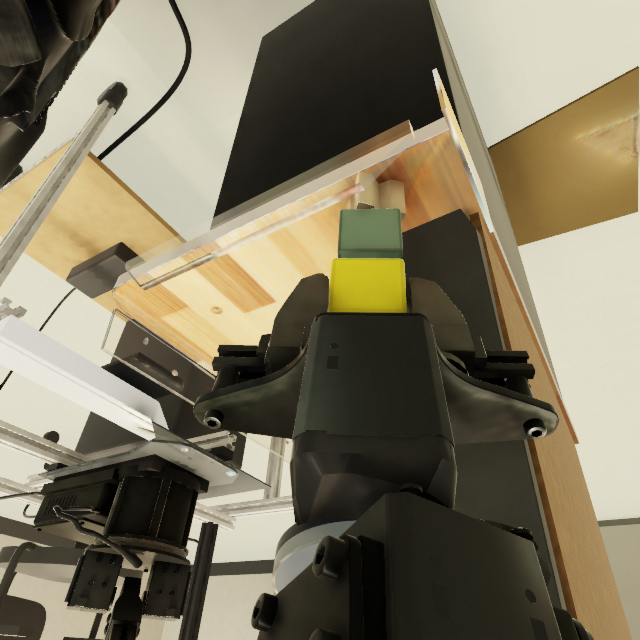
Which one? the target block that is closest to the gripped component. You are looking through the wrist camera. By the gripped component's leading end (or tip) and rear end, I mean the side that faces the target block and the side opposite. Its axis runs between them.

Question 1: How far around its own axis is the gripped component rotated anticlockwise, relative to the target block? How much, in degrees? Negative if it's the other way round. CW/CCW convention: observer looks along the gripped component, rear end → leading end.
-0.7
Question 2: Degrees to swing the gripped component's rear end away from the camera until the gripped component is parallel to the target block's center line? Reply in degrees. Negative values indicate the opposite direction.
0.1
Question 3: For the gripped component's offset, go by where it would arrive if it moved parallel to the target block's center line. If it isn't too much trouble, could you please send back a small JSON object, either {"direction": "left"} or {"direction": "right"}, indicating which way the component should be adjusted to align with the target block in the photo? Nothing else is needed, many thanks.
{"direction": "right"}
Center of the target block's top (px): (369, 273)
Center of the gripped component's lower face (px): (366, 305)
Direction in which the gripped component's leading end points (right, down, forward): [0.07, -0.79, 0.62]
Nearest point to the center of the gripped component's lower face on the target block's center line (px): (369, 304)
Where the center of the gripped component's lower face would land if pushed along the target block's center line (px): (366, 275)
